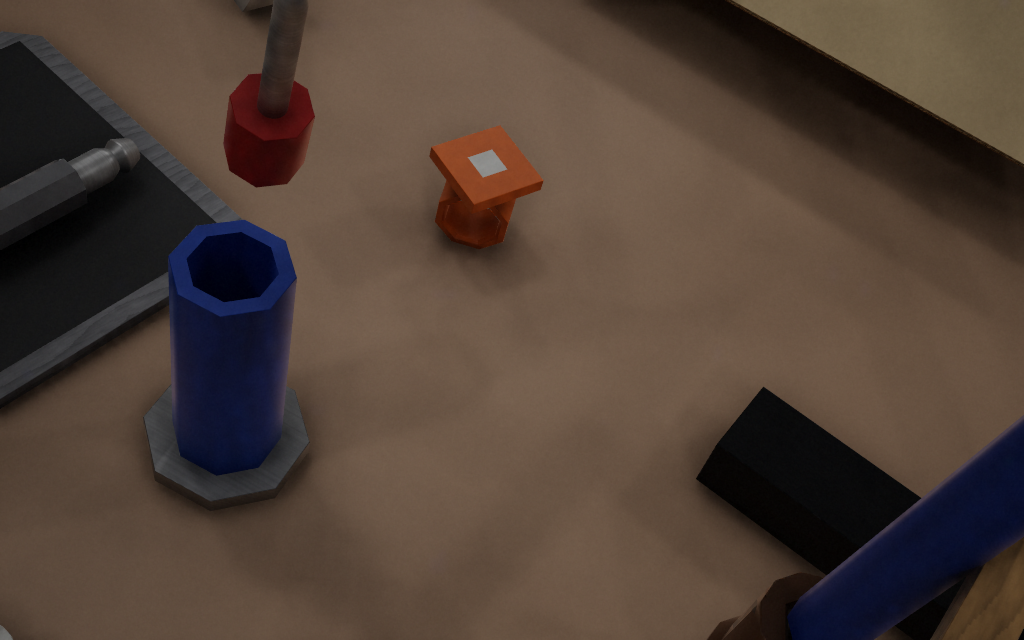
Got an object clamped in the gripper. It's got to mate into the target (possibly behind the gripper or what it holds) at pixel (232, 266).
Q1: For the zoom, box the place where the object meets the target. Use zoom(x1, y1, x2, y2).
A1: zoom(0, 0, 430, 430)
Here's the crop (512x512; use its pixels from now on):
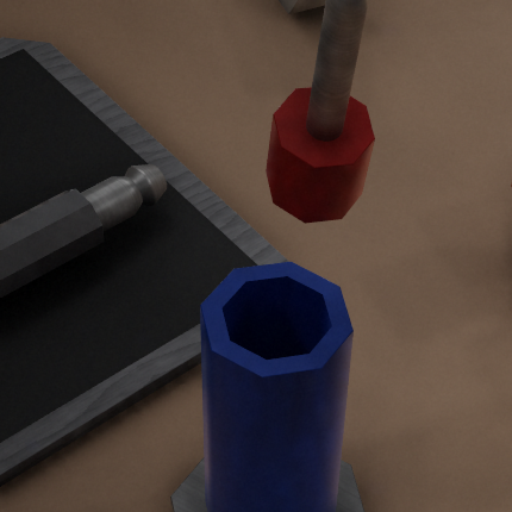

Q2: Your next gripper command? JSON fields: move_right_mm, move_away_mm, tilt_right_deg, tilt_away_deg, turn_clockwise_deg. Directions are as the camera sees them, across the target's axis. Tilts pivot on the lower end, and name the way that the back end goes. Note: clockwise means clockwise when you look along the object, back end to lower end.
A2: {"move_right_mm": -6.2, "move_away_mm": -10.6, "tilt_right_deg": -3, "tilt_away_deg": 12, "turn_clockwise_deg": 0}
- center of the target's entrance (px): (277, 317)
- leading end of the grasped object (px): (314, 183)
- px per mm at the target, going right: 4.8
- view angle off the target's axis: 39 degrees
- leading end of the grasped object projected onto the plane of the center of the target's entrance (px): (308, 280)
